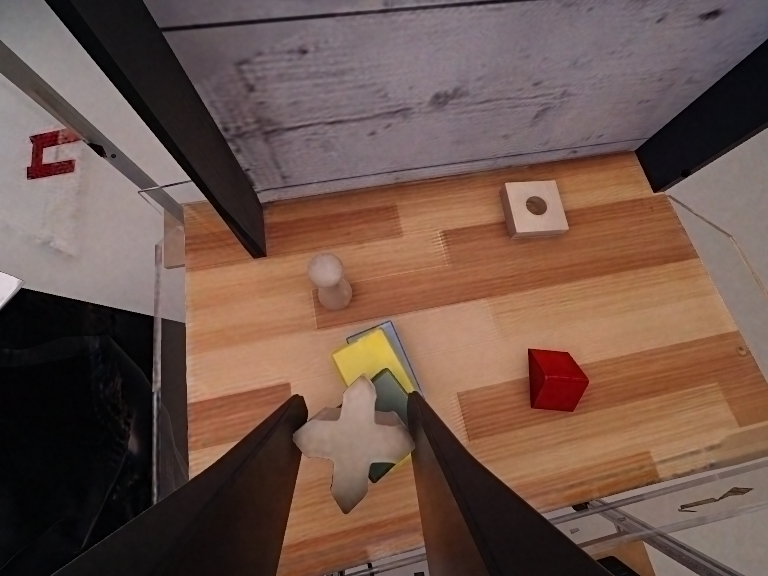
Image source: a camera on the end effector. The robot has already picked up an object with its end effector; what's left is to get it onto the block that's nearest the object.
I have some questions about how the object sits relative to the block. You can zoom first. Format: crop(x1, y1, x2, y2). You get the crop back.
crop(210, 286, 500, 576)
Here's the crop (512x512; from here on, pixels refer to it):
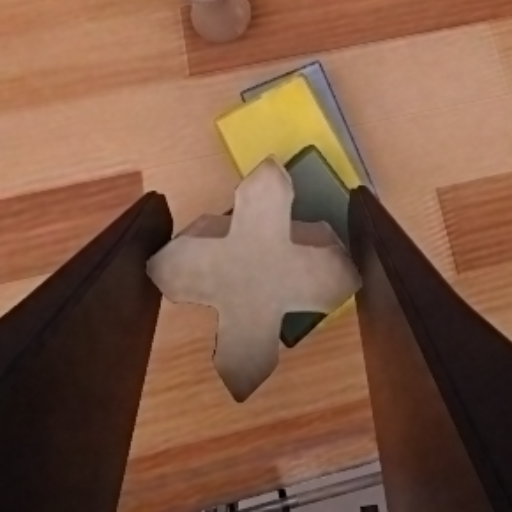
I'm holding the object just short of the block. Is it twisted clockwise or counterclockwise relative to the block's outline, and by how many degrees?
Counterclockwise, 1.8 degrees.
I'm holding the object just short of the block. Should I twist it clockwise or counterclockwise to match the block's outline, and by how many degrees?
Clockwise, 1.8 degrees.
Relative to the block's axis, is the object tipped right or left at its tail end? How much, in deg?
Left, 0.5°
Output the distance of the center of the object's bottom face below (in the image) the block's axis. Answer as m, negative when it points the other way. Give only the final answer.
-0.0011
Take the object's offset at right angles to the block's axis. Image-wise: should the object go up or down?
Down
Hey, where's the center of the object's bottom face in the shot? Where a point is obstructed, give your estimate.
[261, 242]
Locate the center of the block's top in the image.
[301, 242]
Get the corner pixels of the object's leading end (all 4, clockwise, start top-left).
[173, 237], [272, 151], [349, 247], [249, 341]
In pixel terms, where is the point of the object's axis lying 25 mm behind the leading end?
[254, 273]
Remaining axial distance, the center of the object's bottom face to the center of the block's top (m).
Unclear when looking along the axis: probably 0.0000 to 0.0130 m. A side view would settle it.
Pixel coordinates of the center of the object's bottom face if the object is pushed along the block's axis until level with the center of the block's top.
[262, 236]
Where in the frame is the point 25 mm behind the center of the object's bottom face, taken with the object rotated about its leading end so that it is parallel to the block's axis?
[256, 268]
